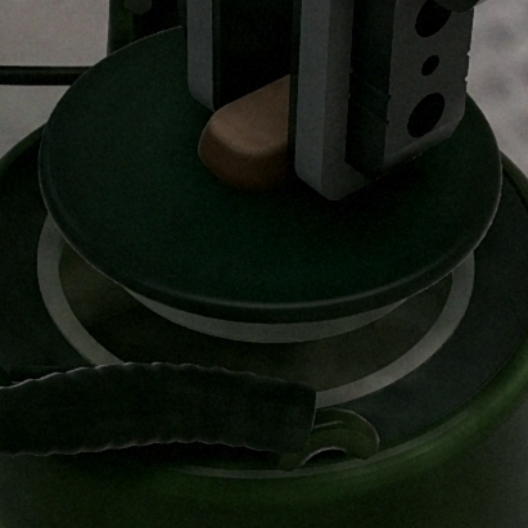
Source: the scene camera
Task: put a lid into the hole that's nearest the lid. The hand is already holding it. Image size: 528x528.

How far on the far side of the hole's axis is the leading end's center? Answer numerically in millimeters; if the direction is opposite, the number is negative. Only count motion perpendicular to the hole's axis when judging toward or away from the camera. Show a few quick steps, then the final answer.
Leading end at (268, 228), hole at (255, 254)
Gap along the axis ≈ 2.5 mm
Pushed straight in, it lands at (267, 241)
Its miss has a component of 12.9 px farther from the camera
Scale that way ≈ 5.0 px/mm
Offset = 12.9 / 5.0 = 2.6 mm
Final answer: +2.6

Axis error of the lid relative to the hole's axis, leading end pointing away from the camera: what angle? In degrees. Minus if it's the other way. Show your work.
Leading end at (268, 228)
20 mm back along its center line: (272, 113)
If it were straight, that would be at (271, 115)
The difference has a component of 2.5 px farther from the camera
At about 4.95 px/mm, that's 2.5 / 4.95 = 0.5 mm
Its top leans asin(0.5 / 20) = 1° that way, so its leading end points closer to the camera
Final answer: -1
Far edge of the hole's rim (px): (259, 124)
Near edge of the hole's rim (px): (252, 397)
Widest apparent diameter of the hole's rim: 396 px
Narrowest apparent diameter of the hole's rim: 271 px
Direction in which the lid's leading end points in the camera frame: [-0.04, 0.73, 0.69]
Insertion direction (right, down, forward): [-0.03, 0.71, 0.70]
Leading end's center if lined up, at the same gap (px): (256, 240)
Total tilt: 2 degrees
